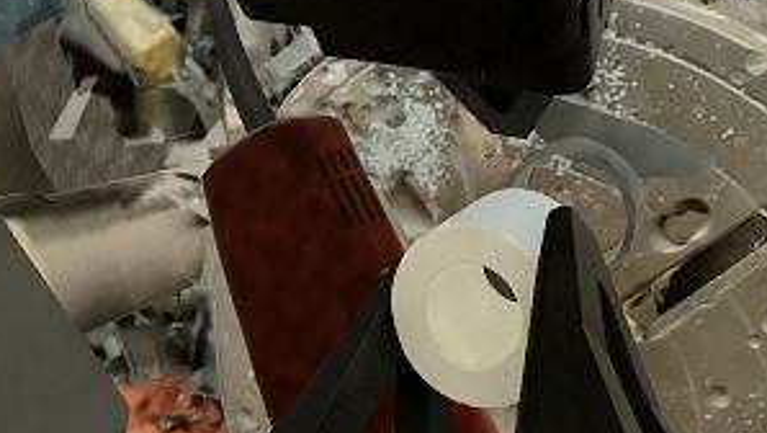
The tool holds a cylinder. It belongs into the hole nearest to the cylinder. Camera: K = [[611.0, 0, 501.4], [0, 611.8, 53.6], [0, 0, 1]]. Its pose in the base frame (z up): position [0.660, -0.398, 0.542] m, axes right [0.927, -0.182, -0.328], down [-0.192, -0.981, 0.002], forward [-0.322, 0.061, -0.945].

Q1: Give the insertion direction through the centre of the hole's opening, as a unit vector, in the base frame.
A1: [0.00, 0.00, -1.00]
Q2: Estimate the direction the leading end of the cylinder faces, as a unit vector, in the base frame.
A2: [-0.01, 0.00, -1.00]
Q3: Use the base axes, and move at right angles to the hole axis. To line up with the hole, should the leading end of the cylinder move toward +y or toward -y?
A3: +y
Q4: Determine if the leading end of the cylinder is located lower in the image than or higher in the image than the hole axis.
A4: Lower
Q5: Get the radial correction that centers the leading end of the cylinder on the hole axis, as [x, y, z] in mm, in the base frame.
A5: [3.0, 1.8, 0.0]
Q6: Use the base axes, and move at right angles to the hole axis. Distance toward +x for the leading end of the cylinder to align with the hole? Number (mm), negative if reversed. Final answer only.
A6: 3.0
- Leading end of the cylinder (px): (521, 260)
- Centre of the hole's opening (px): (565, 216)
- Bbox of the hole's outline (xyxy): [507, 155, 627, 278]
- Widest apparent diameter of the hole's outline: 127 px
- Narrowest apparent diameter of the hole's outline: 115 px
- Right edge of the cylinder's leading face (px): (594, 269)
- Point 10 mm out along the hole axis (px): (556, 225)
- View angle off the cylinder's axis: 25.0°
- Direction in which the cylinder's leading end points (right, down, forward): [0.32, 0.00, 0.95]
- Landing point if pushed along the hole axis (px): (556, 223)
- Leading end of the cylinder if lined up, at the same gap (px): (532, 252)
